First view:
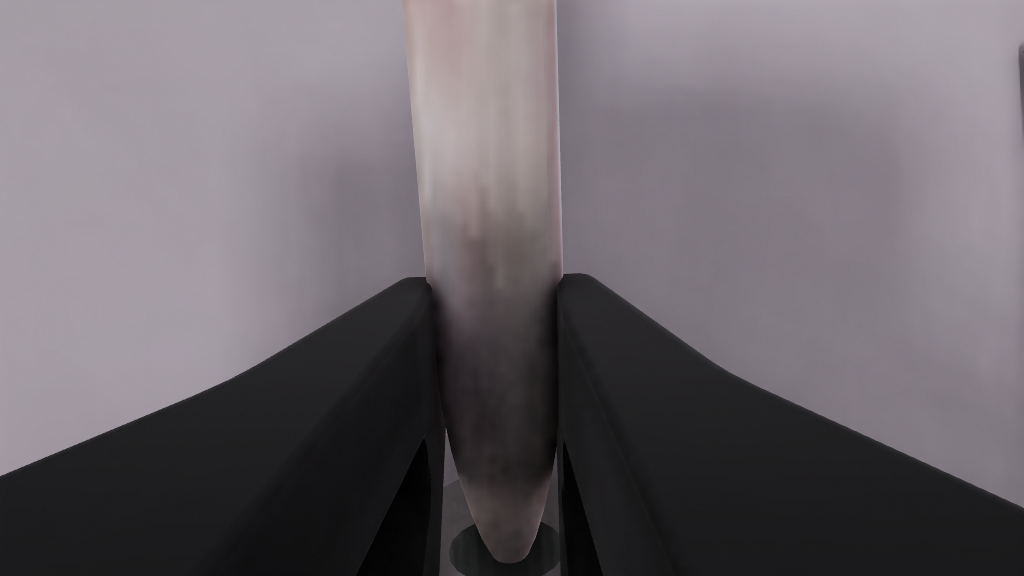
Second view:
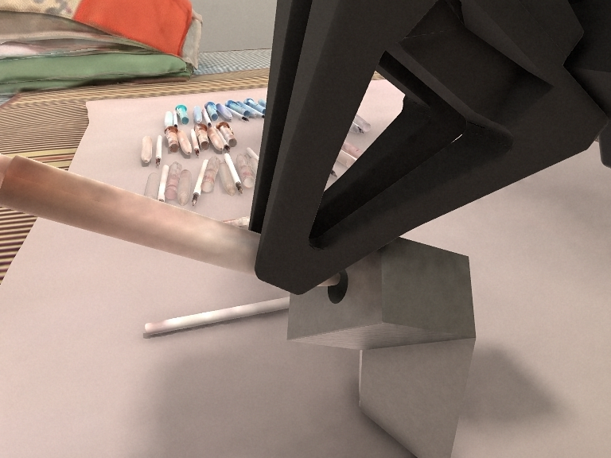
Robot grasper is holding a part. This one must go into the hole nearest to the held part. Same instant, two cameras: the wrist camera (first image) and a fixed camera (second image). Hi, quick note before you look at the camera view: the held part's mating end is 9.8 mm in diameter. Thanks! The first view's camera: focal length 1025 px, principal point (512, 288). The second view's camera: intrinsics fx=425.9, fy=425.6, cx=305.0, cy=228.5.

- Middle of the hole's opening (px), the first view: (506, 548)
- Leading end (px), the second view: (336, 278)
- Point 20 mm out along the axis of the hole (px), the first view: (494, 351)
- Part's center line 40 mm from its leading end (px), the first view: (485, 122)
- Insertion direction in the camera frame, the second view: [0.87, 0.23, 0.43]
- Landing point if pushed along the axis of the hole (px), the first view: (510, 559)
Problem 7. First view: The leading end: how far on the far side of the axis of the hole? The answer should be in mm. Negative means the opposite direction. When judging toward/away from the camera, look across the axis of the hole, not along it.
-2
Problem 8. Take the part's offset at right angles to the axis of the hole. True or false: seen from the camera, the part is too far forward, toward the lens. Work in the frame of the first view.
True
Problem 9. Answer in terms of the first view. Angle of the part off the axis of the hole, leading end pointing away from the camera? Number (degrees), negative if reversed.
4
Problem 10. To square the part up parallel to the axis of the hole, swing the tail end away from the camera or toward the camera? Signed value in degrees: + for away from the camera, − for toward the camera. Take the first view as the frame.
4
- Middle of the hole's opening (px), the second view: (337, 285)
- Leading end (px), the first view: (509, 551)
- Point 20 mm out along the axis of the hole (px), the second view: (274, 272)
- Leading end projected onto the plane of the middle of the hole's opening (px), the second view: (339, 279)
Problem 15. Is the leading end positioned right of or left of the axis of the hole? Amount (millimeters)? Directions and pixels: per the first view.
0 mm
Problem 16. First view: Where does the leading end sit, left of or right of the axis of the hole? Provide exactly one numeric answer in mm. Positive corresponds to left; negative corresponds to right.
0
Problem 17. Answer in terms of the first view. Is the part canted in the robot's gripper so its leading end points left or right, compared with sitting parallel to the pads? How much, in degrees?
Right, 1 degree
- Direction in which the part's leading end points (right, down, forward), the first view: [0.04, 0.91, 0.41]
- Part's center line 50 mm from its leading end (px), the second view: (164, 227)
